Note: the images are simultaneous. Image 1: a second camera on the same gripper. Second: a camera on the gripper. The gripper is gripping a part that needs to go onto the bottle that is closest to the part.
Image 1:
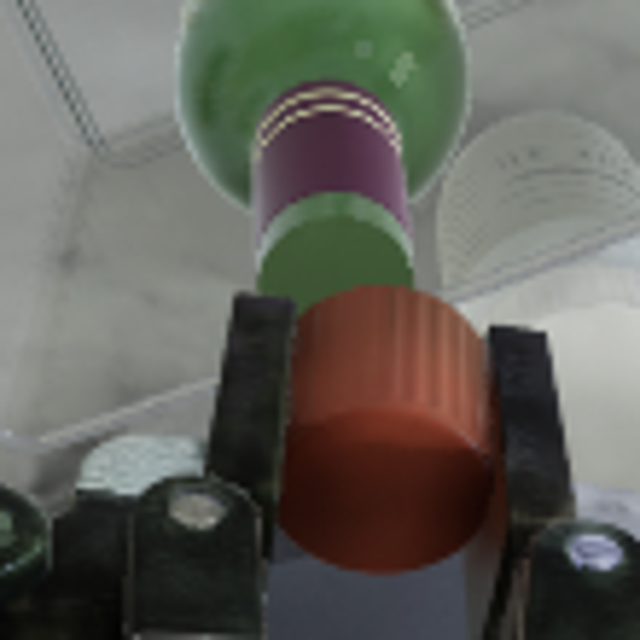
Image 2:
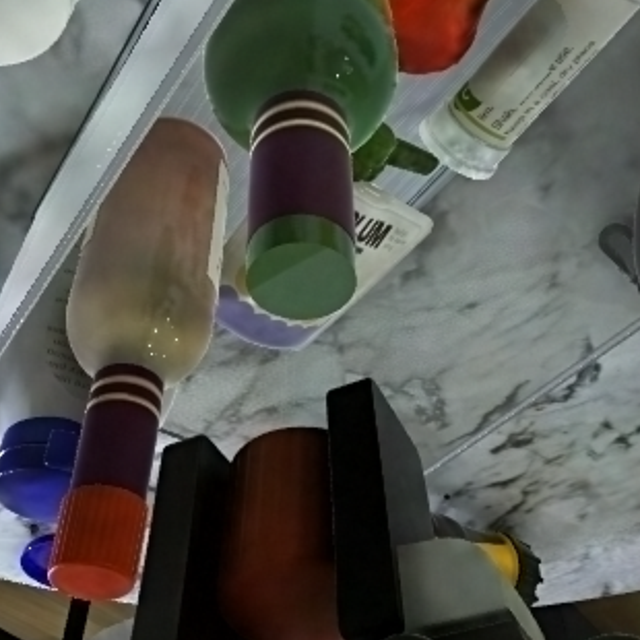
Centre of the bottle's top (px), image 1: (336, 287)
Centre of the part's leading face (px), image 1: (382, 371)
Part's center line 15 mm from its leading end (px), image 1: (380, 455)
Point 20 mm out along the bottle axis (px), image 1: (341, 361)
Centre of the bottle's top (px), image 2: (301, 283)
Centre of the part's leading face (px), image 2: (304, 477)
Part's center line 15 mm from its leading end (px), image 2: (303, 563)
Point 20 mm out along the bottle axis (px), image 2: (301, 370)
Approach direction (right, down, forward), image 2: [0.01, -0.66, 0.75]
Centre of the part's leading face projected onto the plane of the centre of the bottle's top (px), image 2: (303, 312)
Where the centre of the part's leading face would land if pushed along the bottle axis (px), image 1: (367, 239)
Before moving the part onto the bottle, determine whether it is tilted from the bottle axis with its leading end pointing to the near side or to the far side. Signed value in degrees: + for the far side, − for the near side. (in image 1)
-7
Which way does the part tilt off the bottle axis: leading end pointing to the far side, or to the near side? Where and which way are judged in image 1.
Near side
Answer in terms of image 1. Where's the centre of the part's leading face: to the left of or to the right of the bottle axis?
Right
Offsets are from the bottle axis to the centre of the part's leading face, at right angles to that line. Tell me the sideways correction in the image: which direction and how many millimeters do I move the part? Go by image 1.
Left, 5 mm
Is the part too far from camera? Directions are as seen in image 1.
No
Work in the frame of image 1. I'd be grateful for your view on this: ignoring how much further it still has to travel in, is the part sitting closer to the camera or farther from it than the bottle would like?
closer
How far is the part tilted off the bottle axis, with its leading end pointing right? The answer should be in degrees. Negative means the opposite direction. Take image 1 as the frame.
+4
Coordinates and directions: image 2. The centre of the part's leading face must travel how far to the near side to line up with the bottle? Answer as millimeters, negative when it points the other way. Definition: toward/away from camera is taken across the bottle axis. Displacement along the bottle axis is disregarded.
+8
